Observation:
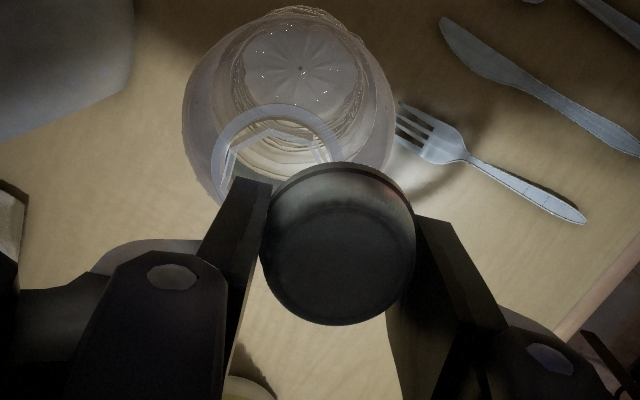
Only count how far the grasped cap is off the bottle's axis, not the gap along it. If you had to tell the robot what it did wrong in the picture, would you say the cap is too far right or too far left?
I'd say it's too far right.
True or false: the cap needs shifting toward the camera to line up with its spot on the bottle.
True
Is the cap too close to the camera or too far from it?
Too far
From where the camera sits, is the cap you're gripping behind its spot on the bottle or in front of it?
Behind
